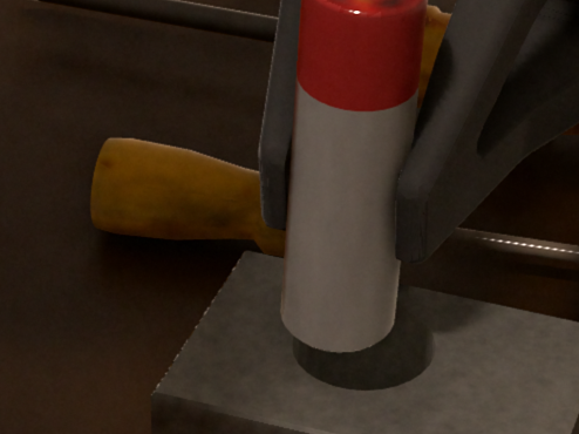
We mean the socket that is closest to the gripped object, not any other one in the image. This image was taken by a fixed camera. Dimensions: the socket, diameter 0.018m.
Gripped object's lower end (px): (337, 317)
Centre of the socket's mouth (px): (363, 344)
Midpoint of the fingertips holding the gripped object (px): (339, 215)
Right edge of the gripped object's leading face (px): (394, 321)
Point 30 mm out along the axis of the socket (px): (370, 144)
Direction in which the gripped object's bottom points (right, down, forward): [-0.10, 0.80, 0.59]
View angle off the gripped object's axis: 50 deg
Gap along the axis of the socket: 5.7 mm
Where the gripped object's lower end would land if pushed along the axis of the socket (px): (336, 353)
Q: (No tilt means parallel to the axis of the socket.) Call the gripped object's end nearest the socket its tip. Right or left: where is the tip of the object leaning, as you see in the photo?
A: left
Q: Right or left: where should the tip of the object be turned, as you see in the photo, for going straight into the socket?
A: right
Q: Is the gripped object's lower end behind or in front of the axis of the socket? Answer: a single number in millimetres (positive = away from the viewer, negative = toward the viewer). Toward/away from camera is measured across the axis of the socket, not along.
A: -2.0
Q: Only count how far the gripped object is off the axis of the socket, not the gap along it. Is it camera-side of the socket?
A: Yes.
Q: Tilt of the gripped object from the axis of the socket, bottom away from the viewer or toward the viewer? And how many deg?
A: 3 deg away
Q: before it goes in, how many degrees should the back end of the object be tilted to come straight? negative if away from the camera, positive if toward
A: -3°
